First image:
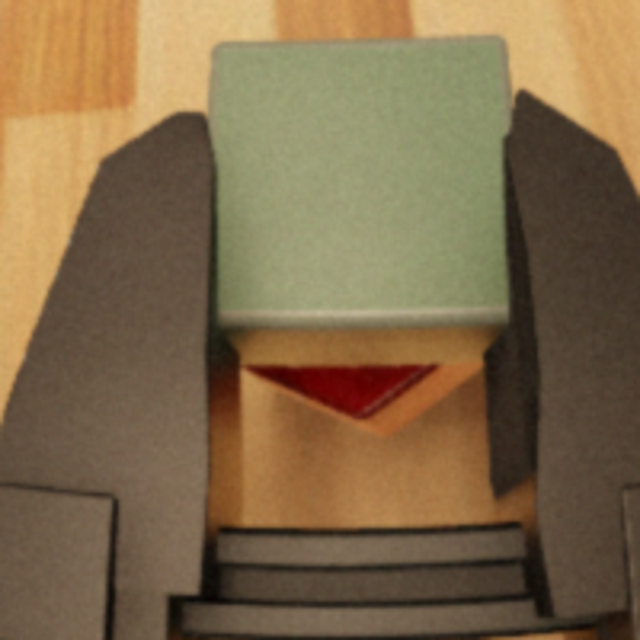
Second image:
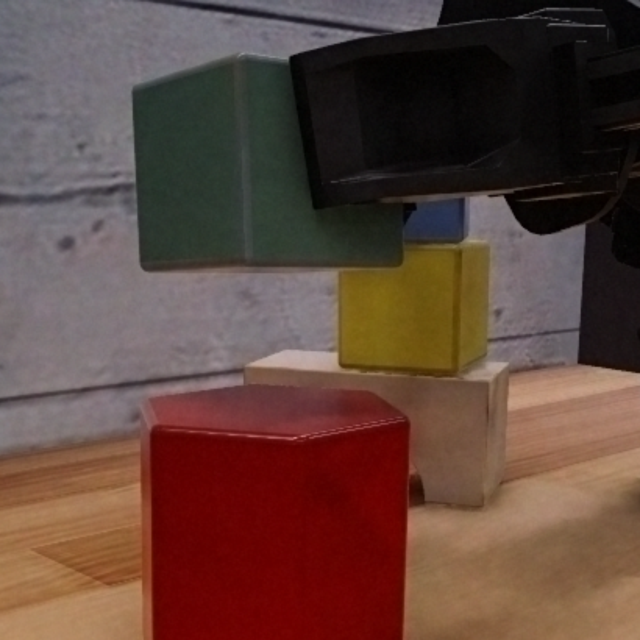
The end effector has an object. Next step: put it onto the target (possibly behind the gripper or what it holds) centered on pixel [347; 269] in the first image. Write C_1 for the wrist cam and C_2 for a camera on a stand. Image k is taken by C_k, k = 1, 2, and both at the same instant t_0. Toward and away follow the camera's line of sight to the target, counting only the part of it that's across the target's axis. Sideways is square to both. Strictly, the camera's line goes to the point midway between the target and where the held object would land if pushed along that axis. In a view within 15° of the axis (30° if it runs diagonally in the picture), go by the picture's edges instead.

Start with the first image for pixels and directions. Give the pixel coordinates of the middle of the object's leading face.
(363, 248)

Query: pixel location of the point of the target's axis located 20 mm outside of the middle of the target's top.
(324, 227)

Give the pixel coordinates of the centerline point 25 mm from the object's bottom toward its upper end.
(356, 184)

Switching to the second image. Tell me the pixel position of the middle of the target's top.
(273, 406)

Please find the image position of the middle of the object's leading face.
(270, 270)

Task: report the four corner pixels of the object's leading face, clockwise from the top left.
(136, 272), (245, 267), (407, 268), (290, 273)

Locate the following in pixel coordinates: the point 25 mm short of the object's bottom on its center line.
(266, 100)

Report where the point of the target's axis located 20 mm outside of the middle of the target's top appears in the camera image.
(273, 271)

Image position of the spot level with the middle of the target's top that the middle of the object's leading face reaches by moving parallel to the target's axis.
(270, 399)

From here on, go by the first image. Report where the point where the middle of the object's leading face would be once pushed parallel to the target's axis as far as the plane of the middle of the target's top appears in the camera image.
(381, 287)

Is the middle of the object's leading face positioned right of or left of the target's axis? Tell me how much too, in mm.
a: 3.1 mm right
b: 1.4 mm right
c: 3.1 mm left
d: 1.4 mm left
a

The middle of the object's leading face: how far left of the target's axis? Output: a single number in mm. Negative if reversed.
-3.1

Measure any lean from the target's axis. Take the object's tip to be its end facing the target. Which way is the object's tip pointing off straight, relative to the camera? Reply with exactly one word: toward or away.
away

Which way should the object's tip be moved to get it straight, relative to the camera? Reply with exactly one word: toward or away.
toward

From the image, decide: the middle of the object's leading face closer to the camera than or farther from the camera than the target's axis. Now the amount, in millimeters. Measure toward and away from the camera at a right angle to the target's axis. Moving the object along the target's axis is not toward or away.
Closer, 4.6 mm

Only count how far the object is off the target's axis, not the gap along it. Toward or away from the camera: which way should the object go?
Away from the camera
